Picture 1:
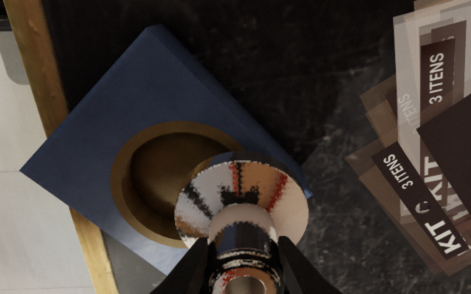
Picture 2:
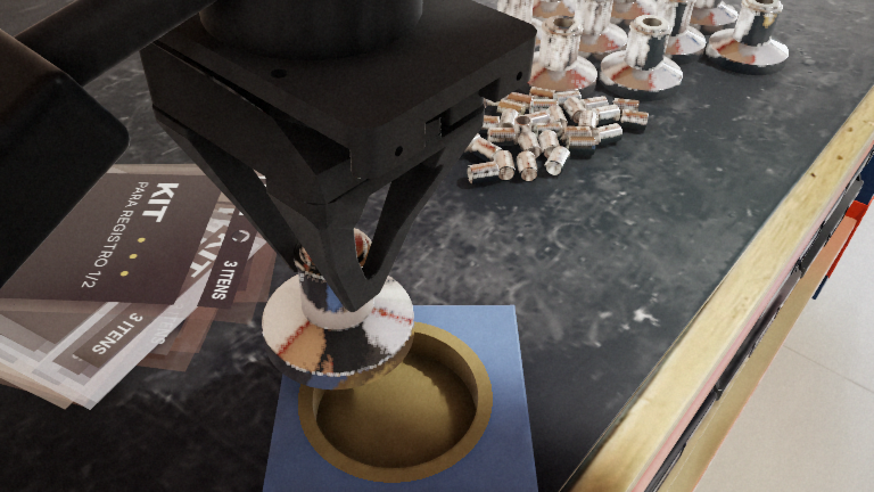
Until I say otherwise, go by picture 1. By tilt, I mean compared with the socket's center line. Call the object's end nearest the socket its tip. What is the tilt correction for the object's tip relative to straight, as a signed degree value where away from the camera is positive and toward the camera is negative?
+1.8°
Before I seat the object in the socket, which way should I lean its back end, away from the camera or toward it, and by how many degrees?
Toward the camera, by 1.8 degrees.
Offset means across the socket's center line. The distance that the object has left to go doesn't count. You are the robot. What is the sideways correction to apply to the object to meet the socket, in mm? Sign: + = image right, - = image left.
-26 mm
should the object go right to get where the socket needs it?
no
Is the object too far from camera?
No
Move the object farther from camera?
Yes
